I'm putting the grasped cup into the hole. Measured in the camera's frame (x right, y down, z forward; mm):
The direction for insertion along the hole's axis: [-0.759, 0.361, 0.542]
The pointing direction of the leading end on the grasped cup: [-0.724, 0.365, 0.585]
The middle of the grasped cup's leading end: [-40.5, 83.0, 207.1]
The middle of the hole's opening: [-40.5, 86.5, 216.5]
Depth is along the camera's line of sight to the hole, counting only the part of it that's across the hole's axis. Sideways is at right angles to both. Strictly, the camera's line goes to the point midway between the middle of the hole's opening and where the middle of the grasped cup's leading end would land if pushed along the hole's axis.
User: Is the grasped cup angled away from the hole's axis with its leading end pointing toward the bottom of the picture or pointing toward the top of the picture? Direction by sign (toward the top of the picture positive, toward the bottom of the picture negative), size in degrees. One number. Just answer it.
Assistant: 0

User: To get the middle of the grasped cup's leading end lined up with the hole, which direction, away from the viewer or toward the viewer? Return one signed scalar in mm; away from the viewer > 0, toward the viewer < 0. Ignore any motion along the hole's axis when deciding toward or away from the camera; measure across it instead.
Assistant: 7.7

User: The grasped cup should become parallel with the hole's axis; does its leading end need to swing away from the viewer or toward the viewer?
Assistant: Toward
